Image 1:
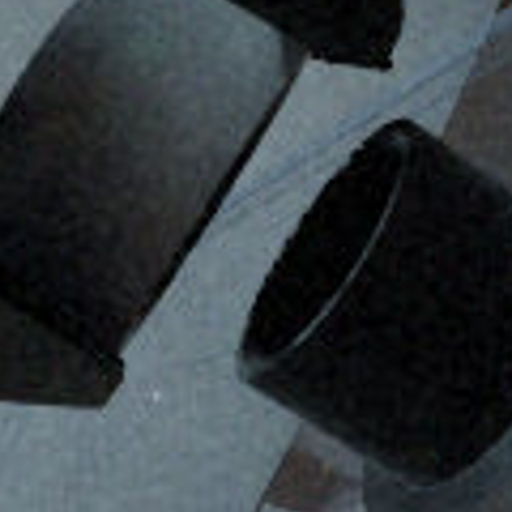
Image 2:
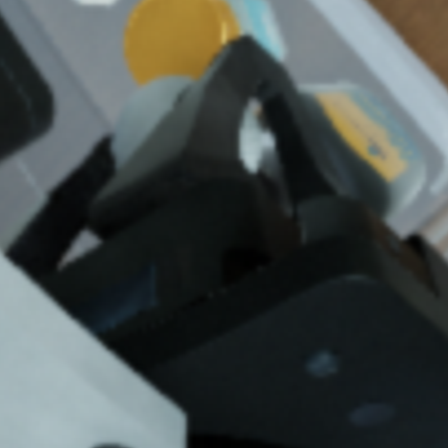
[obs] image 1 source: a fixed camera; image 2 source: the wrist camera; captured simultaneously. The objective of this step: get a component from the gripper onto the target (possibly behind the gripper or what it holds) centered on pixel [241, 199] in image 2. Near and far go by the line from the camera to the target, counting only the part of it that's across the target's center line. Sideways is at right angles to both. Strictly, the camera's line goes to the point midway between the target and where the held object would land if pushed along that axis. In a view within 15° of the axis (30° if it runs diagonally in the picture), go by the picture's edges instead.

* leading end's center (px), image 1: (214, 205)
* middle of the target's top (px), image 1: (323, 248)
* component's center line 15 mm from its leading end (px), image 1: (62, 109)
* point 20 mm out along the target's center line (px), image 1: (81, 94)
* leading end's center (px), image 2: (203, 146)
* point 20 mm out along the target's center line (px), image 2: (203, 213)
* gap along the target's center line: 5.8 mm
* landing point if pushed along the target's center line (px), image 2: (214, 144)
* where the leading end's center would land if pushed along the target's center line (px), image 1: (272, 242)
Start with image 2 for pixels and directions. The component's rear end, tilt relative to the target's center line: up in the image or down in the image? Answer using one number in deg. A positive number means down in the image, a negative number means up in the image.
-11
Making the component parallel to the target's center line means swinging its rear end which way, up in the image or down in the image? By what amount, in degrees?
down, 11°
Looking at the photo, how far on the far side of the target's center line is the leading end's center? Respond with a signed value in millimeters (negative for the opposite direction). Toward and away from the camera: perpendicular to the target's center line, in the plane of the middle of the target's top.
2.5
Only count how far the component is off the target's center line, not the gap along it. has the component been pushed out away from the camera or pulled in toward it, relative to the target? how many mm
pushed out away from the camera, 2.5 mm
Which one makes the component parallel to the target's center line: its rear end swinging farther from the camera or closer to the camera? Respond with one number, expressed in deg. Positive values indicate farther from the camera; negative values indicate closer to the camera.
-1
